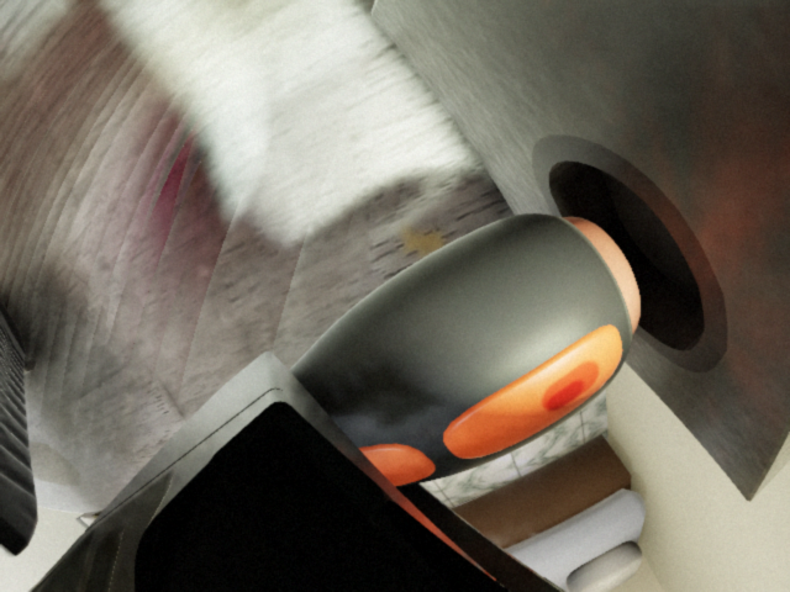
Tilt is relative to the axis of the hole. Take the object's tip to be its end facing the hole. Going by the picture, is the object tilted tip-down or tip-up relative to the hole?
tip-down
